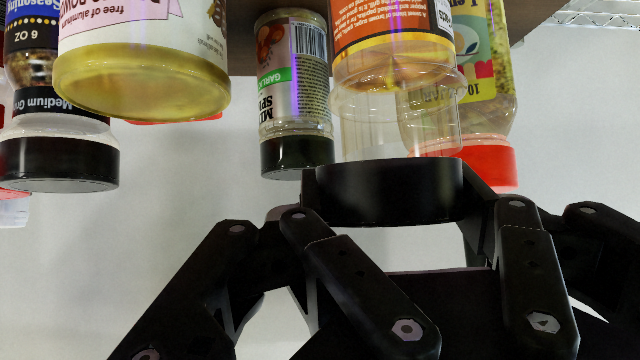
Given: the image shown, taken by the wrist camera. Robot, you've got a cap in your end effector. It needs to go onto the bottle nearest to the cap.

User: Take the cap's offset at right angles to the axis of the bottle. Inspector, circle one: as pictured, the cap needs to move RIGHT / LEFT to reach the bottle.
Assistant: Right
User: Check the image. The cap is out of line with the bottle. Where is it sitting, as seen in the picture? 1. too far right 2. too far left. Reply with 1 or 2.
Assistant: 2
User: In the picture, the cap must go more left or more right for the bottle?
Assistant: More right
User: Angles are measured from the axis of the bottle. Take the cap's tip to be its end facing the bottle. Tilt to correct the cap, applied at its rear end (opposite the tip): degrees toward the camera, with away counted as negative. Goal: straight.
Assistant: 7°
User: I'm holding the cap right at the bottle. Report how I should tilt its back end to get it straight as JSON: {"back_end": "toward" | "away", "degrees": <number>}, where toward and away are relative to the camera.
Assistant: {"back_end": "toward", "degrees": 7}
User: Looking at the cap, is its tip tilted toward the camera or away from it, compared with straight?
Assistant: toward
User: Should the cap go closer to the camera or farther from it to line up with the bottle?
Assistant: Farther
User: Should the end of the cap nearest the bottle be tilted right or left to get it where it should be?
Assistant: left
